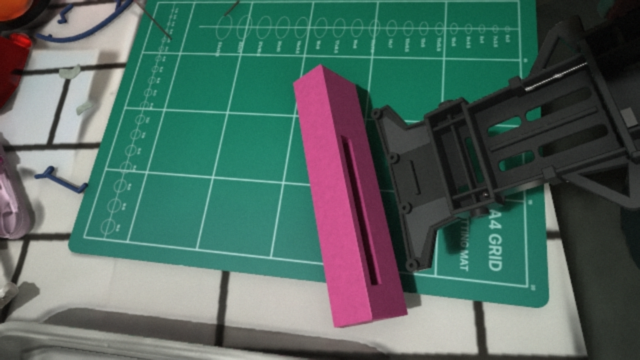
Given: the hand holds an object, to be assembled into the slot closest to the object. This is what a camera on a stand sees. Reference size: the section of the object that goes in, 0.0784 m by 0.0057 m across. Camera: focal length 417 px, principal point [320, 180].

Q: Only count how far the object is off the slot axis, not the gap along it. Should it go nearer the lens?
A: No
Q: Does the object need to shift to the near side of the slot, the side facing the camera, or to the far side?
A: far
